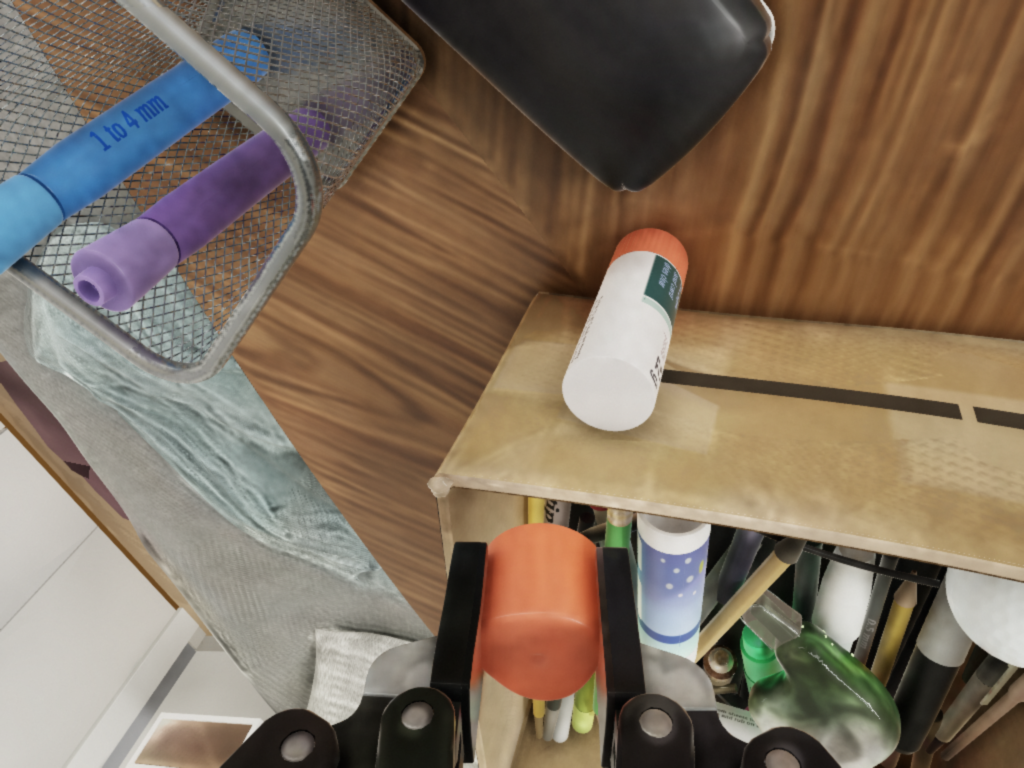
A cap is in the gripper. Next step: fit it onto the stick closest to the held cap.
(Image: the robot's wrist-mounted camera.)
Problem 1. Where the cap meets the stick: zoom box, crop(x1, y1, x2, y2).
crop(340, 238, 870, 768)
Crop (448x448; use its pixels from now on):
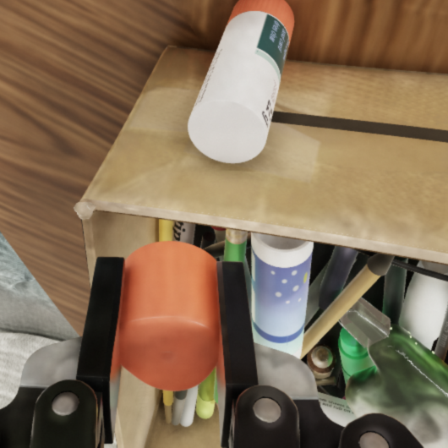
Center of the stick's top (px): [226, 132]
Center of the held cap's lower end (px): [171, 279]
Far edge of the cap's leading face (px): [162, 314]
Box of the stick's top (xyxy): [187, 99, 266, 163]
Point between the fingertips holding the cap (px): [169, 286]
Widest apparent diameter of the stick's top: 80 px
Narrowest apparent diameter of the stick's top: 61 px
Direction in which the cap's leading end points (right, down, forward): [0.08, -0.53, 0.85]
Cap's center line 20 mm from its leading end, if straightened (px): [150, 343]
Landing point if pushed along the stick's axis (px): [216, 146]

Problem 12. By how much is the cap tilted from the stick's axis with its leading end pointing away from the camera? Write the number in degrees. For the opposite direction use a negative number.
8

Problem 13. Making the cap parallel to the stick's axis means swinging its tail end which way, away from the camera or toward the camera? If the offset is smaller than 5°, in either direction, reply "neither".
Away

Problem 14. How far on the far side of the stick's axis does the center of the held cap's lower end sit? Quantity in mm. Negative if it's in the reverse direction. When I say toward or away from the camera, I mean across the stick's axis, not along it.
7

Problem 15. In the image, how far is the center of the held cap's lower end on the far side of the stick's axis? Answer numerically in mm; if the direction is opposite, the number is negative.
7

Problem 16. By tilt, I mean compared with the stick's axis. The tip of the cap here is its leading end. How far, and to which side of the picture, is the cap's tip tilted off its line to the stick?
11° to the left

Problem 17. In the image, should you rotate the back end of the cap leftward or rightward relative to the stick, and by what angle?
Leftward, 11°
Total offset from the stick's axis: 7 mm
